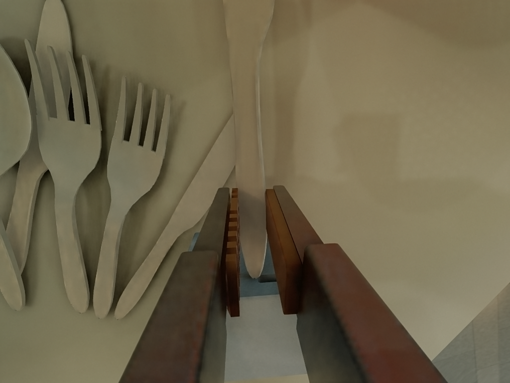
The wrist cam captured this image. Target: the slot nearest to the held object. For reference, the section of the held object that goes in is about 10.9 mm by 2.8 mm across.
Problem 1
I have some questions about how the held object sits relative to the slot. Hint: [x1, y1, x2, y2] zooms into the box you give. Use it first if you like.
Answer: [200, 210, 310, 320]
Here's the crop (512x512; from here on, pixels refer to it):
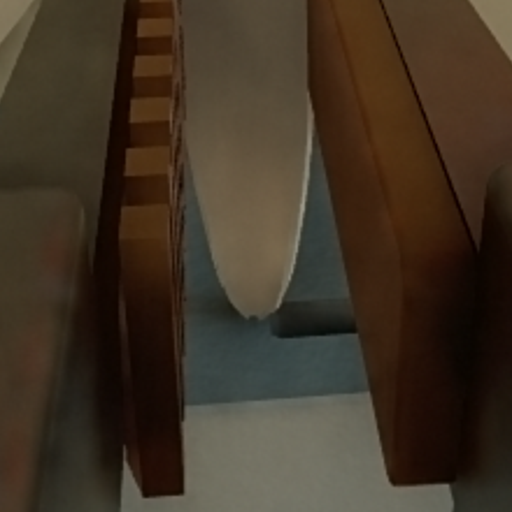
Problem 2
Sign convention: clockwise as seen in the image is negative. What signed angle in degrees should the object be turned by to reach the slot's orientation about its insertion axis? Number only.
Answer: 19
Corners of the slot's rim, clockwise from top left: (268,303), (404,293), (415,328), (271,339)
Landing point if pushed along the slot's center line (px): (257,314)
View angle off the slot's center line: 47°
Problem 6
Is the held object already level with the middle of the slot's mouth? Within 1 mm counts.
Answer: Yes
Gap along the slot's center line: 1 mm
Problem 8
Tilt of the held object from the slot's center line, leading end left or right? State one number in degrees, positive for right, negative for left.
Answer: 1
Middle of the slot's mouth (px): (340,315)
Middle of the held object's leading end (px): (257,309)
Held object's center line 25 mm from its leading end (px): (243,60)
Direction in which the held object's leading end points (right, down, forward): [0.04, 0.94, 0.34]
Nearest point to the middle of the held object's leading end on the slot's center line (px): (339,310)
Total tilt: 1°
